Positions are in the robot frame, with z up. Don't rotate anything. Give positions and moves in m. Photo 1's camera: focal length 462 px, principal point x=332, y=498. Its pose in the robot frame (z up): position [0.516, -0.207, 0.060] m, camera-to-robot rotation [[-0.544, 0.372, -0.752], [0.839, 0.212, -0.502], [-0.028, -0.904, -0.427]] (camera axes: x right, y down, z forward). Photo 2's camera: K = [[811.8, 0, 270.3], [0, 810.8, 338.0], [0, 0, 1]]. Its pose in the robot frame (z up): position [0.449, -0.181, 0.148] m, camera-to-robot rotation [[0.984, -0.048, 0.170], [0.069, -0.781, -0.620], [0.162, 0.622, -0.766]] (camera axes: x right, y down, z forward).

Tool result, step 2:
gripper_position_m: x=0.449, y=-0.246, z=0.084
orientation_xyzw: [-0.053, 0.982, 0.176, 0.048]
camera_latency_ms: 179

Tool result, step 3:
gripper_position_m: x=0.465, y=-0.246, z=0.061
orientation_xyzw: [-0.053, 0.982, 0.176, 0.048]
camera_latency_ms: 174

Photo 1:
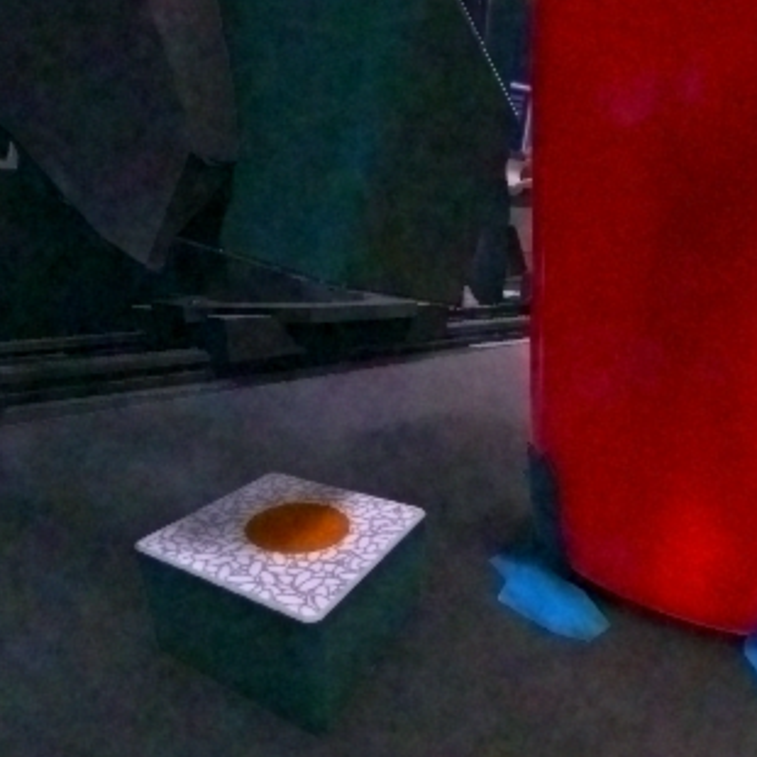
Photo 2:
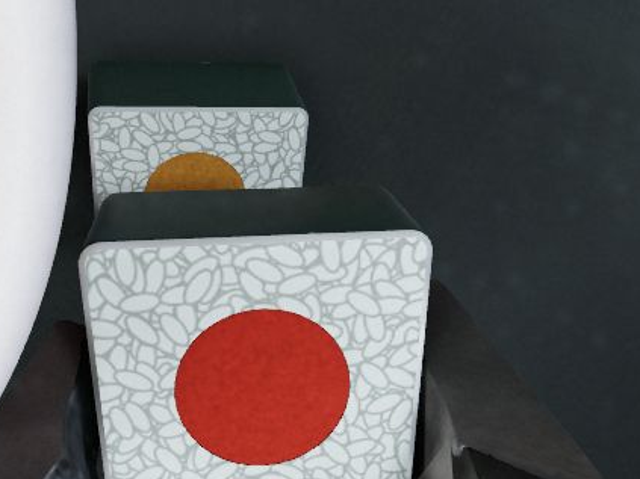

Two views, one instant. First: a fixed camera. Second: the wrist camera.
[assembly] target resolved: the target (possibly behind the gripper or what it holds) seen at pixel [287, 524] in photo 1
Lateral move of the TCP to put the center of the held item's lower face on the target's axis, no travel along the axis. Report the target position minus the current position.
x=-0.003, y=-0.005, z=0.000
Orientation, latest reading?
[-0.053, 0.982, 0.176, 0.048]
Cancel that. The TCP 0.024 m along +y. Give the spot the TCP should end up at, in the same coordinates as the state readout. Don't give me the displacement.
x=0.465, y=-0.222, z=0.061
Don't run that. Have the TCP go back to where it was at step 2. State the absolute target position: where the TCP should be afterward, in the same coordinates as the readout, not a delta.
x=0.449, y=-0.246, z=0.084
